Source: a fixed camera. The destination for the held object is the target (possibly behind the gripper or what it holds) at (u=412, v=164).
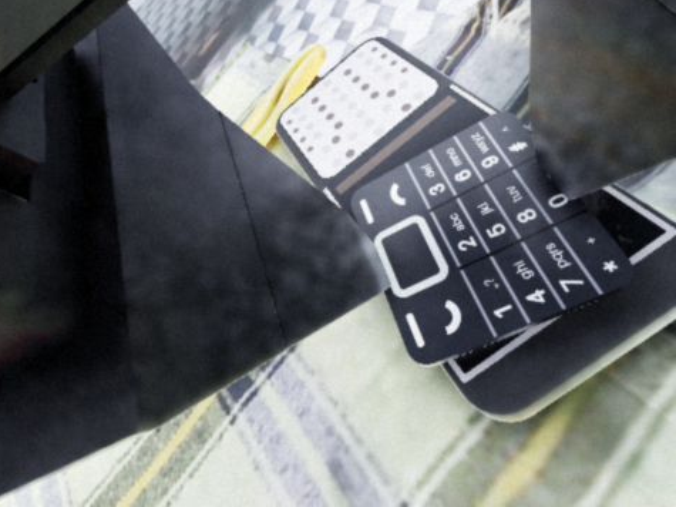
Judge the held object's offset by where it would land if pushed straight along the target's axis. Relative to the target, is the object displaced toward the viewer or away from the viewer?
Toward the viewer
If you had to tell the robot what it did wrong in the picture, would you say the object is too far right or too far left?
I'd say it's too far right.
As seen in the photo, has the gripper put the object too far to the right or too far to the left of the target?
It has put it too far to the right.
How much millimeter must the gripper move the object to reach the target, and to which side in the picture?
3.3 mm to the left
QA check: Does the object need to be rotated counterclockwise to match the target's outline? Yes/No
Yes
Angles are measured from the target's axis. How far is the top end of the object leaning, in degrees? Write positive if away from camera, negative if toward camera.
-5°
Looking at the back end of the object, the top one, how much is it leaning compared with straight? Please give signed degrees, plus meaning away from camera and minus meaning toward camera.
-5°
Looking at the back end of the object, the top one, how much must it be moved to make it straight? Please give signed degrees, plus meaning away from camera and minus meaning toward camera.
+5°
